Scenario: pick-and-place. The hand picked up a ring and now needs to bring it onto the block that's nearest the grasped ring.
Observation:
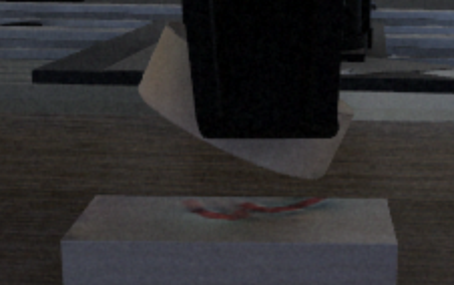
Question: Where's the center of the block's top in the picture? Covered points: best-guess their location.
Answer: [235, 217]

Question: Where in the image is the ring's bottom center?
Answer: [231, 132]

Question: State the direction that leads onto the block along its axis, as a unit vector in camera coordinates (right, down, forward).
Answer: [-0.02, 0.97, 0.25]

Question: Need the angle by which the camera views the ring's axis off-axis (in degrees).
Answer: 79°

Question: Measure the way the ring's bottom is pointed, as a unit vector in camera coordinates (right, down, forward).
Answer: [-0.44, 0.88, 0.18]

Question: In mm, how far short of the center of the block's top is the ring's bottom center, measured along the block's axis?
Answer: 13 mm

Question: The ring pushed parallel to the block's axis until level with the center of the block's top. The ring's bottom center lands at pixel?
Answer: [232, 194]

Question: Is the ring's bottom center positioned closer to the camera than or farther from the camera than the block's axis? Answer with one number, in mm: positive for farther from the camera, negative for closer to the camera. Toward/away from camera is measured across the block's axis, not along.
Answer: +16

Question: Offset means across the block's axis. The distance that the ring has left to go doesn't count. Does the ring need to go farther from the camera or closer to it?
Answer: Closer to the camera, by 16 mm.

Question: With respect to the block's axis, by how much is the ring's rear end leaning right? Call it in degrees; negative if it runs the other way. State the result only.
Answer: +25

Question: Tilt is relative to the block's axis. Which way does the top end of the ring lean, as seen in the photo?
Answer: Right
